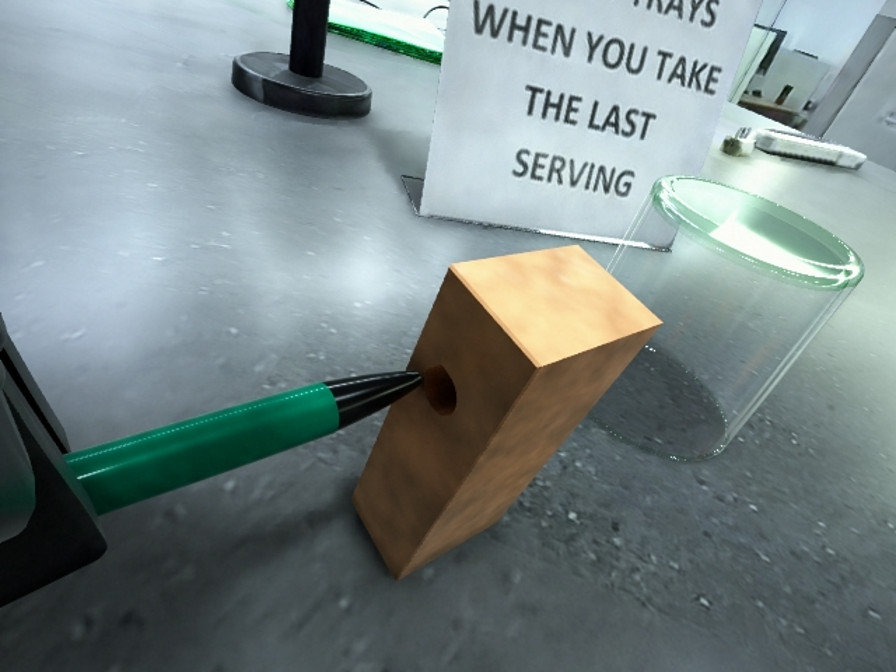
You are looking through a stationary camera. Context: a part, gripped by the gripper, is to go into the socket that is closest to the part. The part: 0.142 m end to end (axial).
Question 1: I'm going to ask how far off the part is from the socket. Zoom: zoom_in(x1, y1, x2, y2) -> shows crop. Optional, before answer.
zoom_in(190, 260, 480, 550)
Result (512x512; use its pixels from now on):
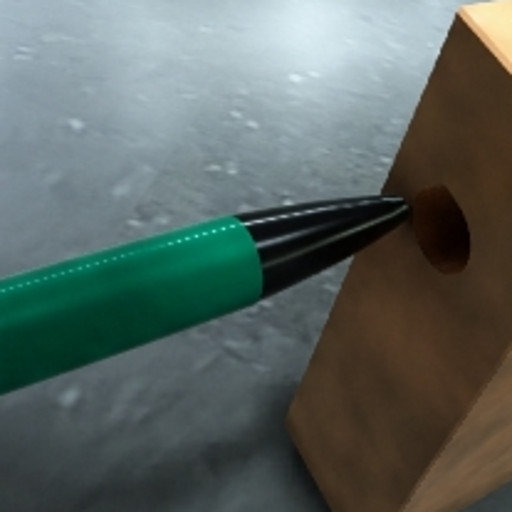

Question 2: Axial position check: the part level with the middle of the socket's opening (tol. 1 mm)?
yes
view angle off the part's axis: 54°
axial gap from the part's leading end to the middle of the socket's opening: 0 mm
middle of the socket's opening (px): (440, 228)

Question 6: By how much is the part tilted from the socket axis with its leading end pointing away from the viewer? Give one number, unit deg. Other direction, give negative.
+3

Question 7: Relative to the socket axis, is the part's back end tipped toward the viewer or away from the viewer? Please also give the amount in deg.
toward, 3°

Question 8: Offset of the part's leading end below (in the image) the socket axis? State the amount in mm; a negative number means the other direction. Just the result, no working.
-4
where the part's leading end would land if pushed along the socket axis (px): (403, 207)
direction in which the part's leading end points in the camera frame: [0.74, -0.20, 0.64]
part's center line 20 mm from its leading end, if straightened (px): (253, 254)

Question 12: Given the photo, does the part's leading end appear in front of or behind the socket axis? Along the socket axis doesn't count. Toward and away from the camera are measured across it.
behind

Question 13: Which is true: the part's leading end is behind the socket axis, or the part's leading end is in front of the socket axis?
behind
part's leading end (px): (401, 208)
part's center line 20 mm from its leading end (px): (256, 254)
